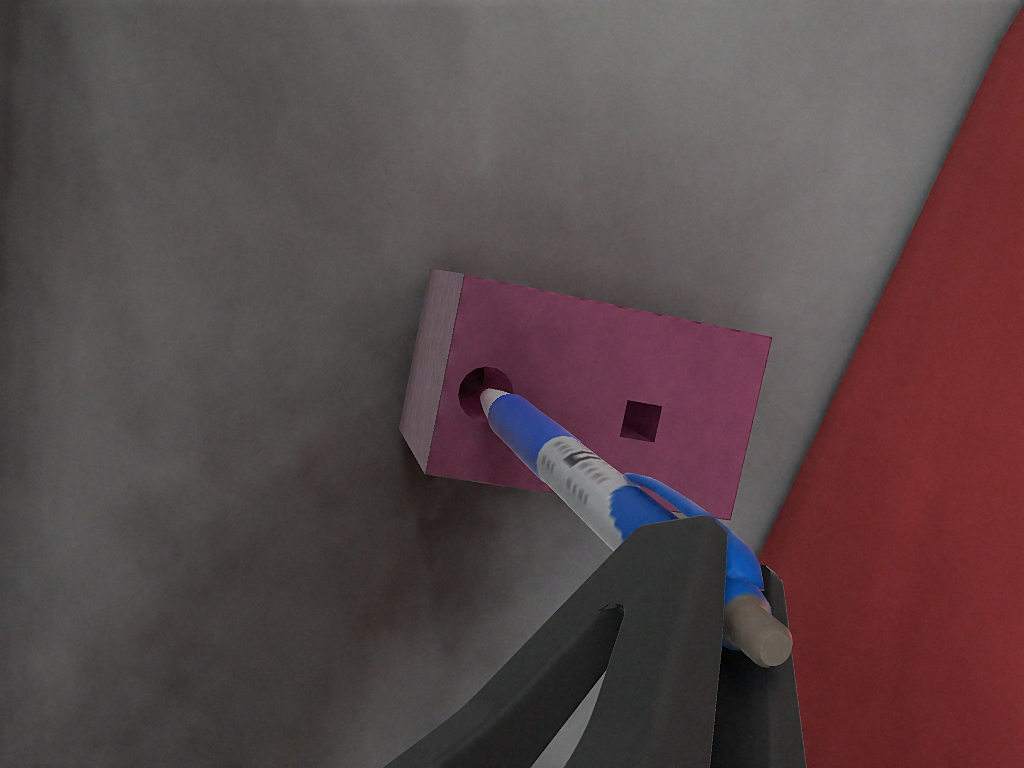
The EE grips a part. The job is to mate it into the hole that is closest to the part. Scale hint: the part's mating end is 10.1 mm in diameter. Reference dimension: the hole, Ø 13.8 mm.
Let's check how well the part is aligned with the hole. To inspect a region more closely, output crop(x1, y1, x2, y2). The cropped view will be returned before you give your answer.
crop(420, 350, 530, 460)
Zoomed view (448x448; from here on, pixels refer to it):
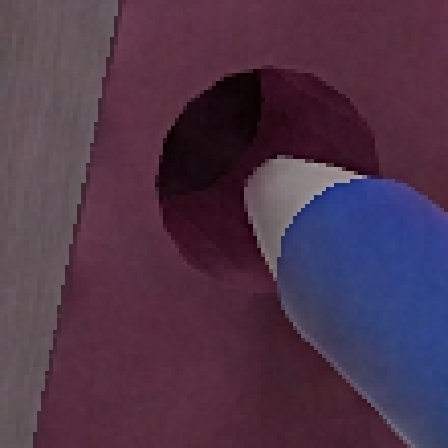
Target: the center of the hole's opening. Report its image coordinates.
(268, 180)
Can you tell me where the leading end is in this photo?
(279, 191)
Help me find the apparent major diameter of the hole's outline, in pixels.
231
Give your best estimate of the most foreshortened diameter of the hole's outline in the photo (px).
218
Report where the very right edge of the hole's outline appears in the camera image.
(381, 177)
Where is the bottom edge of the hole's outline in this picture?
(269, 294)
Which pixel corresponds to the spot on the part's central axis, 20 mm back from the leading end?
(361, 262)
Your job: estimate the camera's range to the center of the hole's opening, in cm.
23.8 cm
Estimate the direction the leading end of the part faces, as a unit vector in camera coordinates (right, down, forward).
[-0.25, -0.18, 0.95]
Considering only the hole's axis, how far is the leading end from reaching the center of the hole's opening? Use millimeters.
Unclear when looking along the axis: roughly 0 to 16 mm. A look from the side would settle it.
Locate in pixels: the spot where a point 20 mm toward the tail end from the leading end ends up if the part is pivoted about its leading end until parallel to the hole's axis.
(349, 246)
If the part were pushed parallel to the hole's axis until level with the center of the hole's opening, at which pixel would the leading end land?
(268, 183)
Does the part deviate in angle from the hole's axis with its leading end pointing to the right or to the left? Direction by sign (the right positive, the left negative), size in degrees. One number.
-1.9
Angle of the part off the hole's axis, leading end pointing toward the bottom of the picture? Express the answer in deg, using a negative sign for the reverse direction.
-2.5
